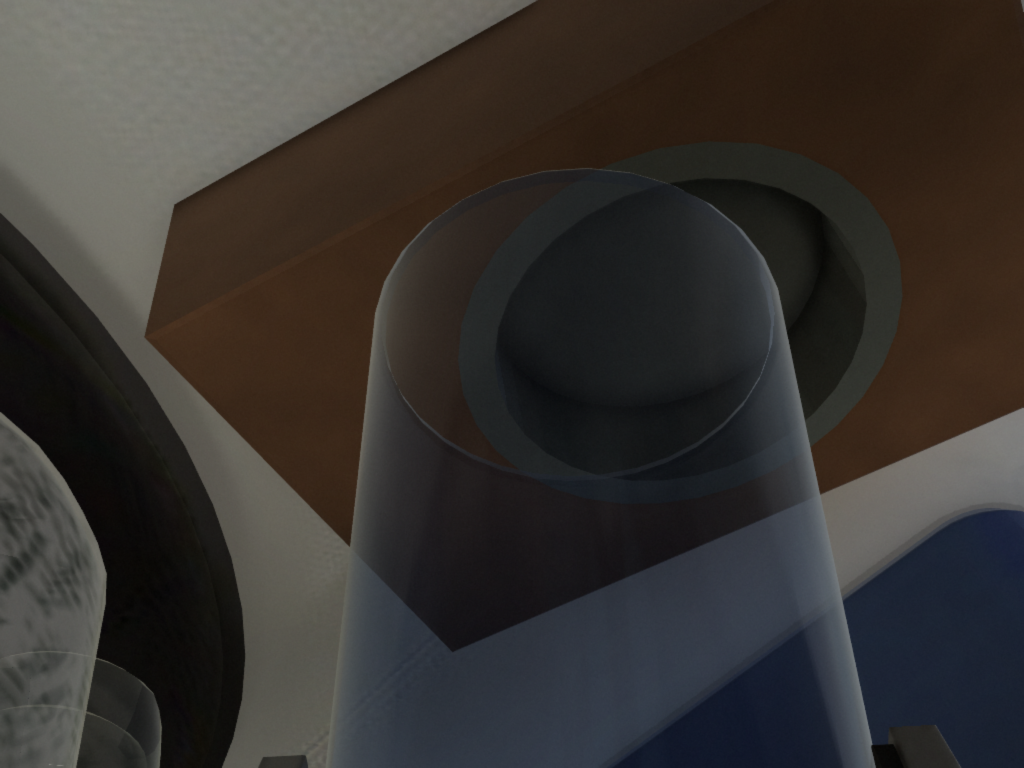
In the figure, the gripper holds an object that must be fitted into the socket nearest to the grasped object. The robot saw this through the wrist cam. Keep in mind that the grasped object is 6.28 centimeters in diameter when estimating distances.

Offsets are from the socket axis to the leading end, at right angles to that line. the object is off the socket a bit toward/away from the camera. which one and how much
toward, 15.8 mm

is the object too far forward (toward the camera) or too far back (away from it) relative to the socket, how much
too far forward, 15.8 mm

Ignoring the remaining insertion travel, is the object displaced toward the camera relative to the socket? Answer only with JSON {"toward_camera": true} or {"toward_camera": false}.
{"toward_camera": true}

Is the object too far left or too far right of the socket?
left

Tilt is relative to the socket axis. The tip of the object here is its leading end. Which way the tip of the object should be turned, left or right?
It should be turned to the left.
